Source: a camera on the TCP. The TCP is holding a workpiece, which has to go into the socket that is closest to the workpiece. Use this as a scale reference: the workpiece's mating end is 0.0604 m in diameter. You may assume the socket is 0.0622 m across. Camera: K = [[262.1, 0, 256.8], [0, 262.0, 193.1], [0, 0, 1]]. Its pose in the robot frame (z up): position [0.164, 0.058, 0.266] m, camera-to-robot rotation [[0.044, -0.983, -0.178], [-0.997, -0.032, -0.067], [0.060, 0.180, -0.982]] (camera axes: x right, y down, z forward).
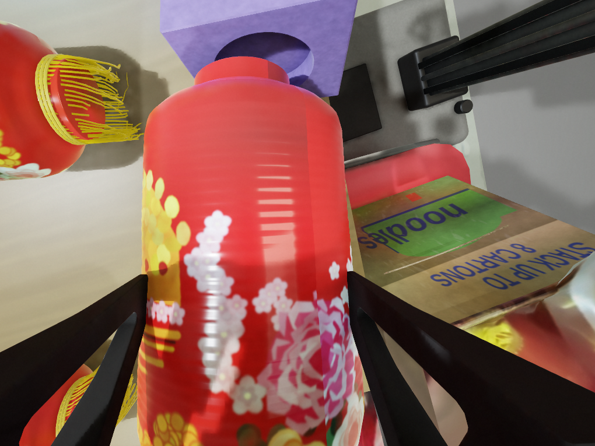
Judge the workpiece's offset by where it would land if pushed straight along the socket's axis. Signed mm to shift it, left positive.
-13 mm
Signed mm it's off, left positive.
13 mm
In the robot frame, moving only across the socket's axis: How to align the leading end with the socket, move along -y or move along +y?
-y
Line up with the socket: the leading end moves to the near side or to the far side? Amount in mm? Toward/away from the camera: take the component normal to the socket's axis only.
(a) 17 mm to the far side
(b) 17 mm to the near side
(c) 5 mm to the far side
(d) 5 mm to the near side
c
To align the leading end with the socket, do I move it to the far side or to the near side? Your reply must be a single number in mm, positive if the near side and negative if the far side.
-5
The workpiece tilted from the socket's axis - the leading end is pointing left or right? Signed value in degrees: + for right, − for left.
+1
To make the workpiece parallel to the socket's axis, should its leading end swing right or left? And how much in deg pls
1 deg left
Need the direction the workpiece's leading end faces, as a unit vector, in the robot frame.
[0.95, 0.06, -0.30]
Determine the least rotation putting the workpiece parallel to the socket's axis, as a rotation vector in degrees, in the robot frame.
[0, 3, 0]
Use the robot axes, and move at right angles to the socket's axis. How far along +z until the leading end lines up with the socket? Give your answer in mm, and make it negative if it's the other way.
-4
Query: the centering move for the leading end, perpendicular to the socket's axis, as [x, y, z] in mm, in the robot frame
[-0.5, -13.7, -3.9]
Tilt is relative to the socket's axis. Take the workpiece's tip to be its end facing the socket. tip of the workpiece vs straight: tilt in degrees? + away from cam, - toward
-3°
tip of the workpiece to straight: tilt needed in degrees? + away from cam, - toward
+3°
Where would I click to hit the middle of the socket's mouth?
[263, 71]
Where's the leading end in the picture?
[242, 85]
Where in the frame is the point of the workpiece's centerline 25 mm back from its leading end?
[243, 125]
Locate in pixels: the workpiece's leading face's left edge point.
[195, 87]
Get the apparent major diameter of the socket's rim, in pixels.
101
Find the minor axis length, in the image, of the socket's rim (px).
65
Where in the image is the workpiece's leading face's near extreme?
[238, 54]
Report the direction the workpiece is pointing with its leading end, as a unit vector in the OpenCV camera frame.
[-0.04, -0.99, 0.13]
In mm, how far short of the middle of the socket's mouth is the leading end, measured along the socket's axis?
12 mm
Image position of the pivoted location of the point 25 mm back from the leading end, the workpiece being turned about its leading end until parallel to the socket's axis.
[244, 124]
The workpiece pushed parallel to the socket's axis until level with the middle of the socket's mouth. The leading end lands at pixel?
[241, 67]
